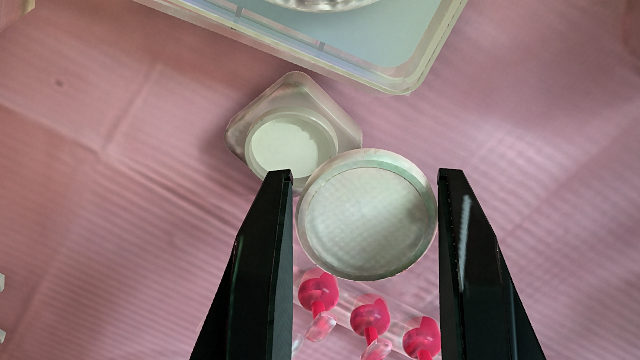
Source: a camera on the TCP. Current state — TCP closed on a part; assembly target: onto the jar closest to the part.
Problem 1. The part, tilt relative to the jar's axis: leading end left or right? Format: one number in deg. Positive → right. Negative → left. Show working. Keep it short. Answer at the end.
Leading end at (366, 211)
10 mm back along its center line: (366, 229)
If it were straight, that would be at (366, 240)
The difference has a component of 1.4 px left
At about 4.72 px/mm, that's 1.4 / 4.72 = 0.3 mm
Its back end leans asin(0.3 / 10) = 2° that way, so its leading end points right
Answer: 2
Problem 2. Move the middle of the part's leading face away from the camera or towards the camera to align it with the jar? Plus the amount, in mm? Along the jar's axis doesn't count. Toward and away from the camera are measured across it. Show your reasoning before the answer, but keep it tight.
Leading end at (366, 211), jar at (289, 152)
Gap along the axis ≈ 31.4 mm
Pushed straight on, it lands at (366, 140)
Its miss has a component of 19.7 px towards the camera
Scale that way ≈ 3.13 px/mm
Offset = 19.7 / 3.13 = 6.3 mm
Answer: Away, 6.3 mm
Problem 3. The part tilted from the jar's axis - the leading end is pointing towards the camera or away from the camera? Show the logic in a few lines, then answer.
Leading end at (366, 211)
10 mm back along its center line: (366, 229)
If it were straight, that would be at (366, 240)
The difference has a component of 9.8 px towards the camera
At about 3.66 px/mm, that's 9.8 / 3.66 = 2.7 mm
Its back end leans asin(2.7 / 10) = 16° that way, so its leading end points away from the camera
Answer: Away
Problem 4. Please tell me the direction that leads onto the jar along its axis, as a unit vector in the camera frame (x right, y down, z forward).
[0.07, -0.57, 0.82]
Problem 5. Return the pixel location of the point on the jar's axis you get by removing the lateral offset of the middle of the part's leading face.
(275, 223)
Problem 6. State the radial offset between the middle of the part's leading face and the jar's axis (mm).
21.4 mm
